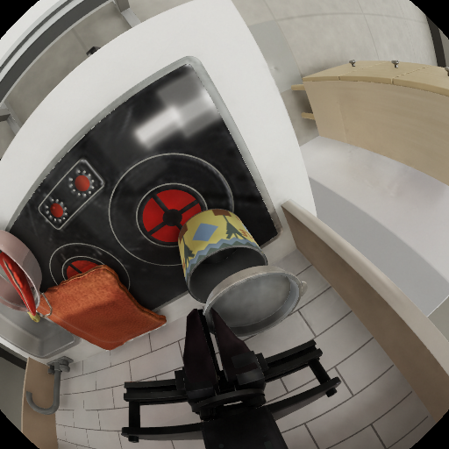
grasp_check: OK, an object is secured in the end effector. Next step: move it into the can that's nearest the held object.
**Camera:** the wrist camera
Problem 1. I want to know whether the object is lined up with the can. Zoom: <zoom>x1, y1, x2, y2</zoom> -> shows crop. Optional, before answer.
<zoom>180, 220, 330, 370</zoom>
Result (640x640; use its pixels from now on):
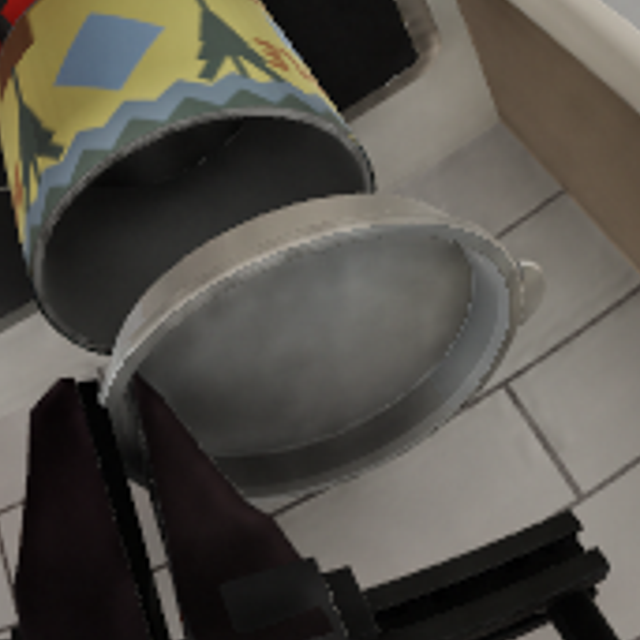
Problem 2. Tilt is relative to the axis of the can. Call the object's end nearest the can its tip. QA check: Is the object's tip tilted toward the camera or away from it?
The tip is tilted 5° away from the camera.
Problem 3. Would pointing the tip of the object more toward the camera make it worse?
No
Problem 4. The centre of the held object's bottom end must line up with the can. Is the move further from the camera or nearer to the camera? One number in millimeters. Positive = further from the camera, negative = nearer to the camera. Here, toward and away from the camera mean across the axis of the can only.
3.7
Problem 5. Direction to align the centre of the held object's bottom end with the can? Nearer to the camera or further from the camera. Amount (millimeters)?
3.7 mm further
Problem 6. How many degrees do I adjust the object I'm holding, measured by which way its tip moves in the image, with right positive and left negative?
-2°
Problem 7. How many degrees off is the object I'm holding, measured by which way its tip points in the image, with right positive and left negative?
2°
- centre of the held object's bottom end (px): (302,340)
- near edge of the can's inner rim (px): (156,139)
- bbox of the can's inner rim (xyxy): [43, 116, 364, 354]
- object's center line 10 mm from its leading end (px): (324,390)
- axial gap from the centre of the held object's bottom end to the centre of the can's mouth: 26.3 mm
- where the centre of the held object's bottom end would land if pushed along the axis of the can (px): (243,221)
